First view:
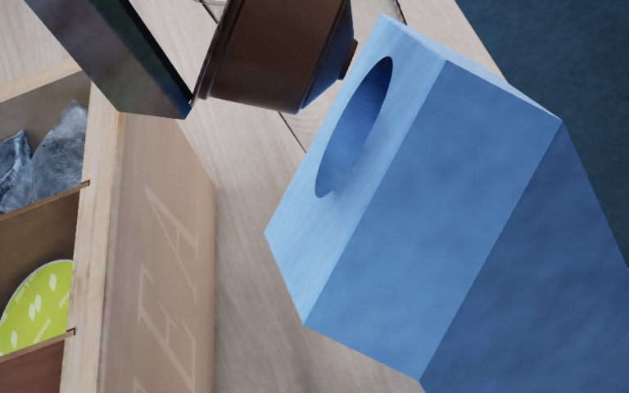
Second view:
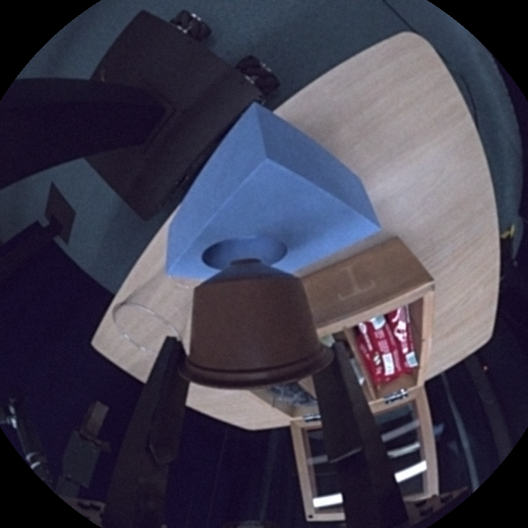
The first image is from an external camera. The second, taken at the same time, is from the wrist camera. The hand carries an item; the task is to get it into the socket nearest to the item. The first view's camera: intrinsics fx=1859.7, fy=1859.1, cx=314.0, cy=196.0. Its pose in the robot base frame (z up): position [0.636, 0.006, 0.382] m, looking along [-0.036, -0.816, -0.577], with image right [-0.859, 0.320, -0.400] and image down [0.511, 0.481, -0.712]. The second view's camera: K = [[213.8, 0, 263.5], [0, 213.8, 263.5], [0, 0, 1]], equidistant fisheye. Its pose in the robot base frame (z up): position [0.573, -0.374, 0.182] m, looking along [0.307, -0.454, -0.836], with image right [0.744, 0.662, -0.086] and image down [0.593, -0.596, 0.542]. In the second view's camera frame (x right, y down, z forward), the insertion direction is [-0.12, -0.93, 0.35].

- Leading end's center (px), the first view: (350, 61)
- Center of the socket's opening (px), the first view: (353, 127)
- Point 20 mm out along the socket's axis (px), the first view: (290, 95)
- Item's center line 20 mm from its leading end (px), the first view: (281, 32)
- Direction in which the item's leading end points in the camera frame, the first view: [0.93, 0.37, 0.04]
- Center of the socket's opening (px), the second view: (244, 257)
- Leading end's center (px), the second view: (245, 261)
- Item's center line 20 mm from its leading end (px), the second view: (251, 317)
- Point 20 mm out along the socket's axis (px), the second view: (248, 294)
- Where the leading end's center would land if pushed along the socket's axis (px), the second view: (242, 226)
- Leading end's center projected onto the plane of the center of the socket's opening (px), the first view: (398, 85)
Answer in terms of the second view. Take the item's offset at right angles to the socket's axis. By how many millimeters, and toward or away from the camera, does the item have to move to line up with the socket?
31 mm away from the camera.
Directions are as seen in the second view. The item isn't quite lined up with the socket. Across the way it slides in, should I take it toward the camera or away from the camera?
away
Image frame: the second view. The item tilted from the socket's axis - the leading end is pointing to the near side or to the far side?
Near side
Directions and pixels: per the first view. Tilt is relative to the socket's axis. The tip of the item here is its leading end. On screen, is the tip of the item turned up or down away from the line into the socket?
up
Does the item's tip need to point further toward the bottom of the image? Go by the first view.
Yes
